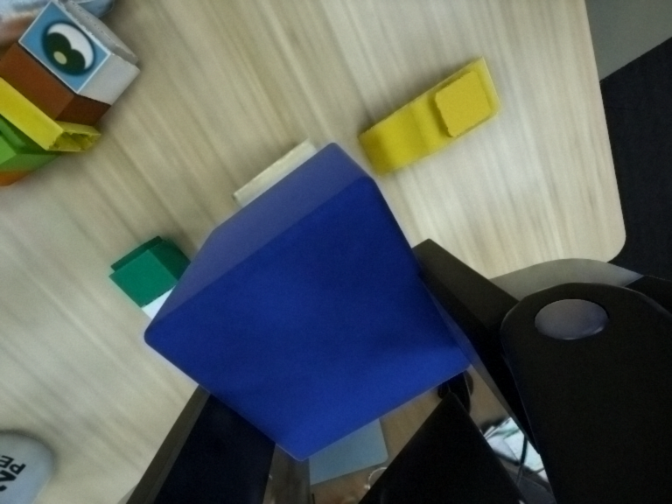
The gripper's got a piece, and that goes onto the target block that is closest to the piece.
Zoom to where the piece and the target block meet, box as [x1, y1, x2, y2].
[60, 40, 440, 420]
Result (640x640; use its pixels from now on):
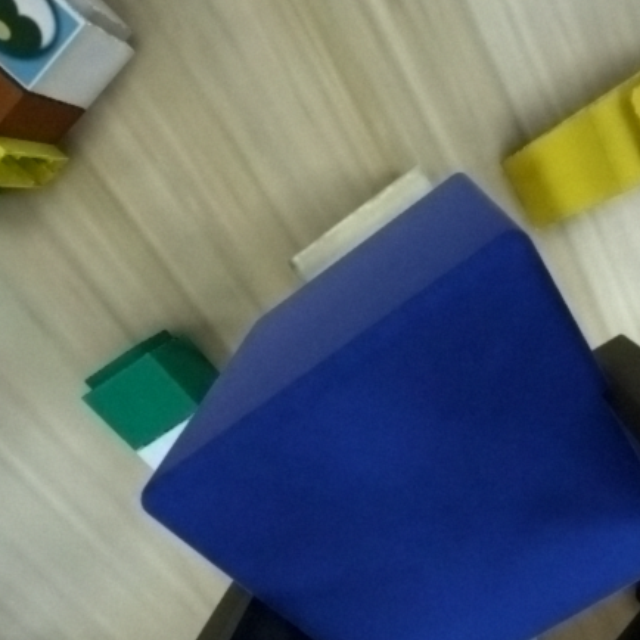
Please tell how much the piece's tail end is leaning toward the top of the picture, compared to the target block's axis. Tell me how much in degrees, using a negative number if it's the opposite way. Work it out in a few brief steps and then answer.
Leading end at (427, 349)
50 mm back along its center line: (450, 515)
If it were straight, that would be at (448, 467)
The difference has a component of 50.4 px toward the bottom of the picture
At about 7.21 px/mm, that's 50.4 / 7.21 = 7.0 mm
Its tail end leans asin(7.0 / 50) = 8° that way, so its leading end points toward the top of the picture
=> -8
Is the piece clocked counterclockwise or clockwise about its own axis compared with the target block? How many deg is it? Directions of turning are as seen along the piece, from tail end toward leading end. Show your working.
Across its leading end, its midline runs from (330, 408) to (529, 285)
Matched to the target block, that would run from (330, 408) to (530, 286)
So it's rolled about 0°
=> 0°
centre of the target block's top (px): (405, 293)
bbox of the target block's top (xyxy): [278, 161, 520, 408]
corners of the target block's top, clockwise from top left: (278, 255), (419, 161), (520, 327), (393, 408)
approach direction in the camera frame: [-0.12, -0.30, 0.95]
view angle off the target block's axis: 10°
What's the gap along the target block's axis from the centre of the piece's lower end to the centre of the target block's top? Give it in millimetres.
Unclear when looking along the axis: about 60 to 78 mm. A side view would help.
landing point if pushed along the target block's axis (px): (417, 295)
